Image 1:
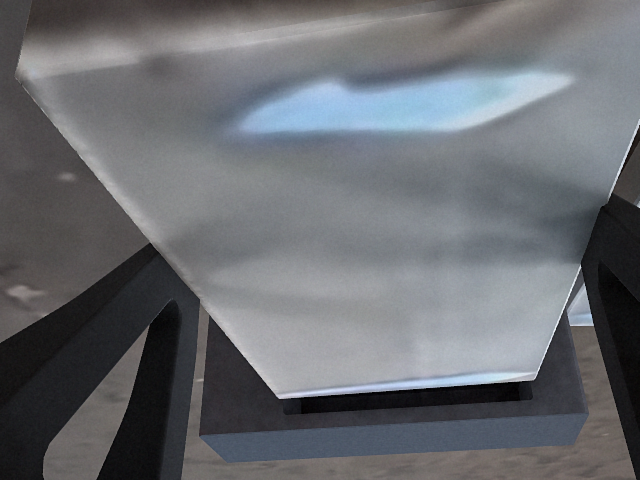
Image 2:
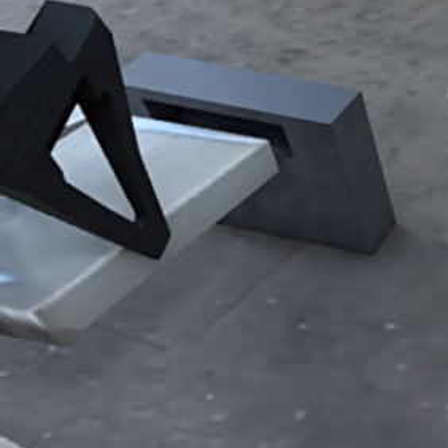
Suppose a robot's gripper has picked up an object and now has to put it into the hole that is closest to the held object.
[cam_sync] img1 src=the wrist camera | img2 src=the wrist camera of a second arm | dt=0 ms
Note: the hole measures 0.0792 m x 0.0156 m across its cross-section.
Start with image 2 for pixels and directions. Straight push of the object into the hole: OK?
No. Tilt the object's back end 4° toward the bottom of the picture and 3° further from the camera, pivoting on its leading end. Then guide it straight in.
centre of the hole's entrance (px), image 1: (403, 384)
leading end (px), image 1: (400, 367)
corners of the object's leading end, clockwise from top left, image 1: (277, 354), (525, 335), (533, 382), (277, 399)
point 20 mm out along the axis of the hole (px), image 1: (399, 360)
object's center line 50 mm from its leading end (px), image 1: (387, 308)
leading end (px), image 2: (205, 142)
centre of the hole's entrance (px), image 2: (218, 128)
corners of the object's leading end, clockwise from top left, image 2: (128, 113), (269, 139), (280, 171), (144, 145)
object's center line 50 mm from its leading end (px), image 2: (141, 187)
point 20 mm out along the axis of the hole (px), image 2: (196, 148)
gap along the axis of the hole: 13.2 mm
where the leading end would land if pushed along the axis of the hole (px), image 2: (219, 129)
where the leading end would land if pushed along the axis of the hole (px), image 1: (403, 382)
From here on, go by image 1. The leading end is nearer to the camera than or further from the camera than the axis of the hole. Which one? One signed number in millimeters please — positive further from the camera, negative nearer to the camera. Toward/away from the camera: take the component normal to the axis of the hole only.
0.5
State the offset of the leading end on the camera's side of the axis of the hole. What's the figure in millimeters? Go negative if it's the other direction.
-0.5
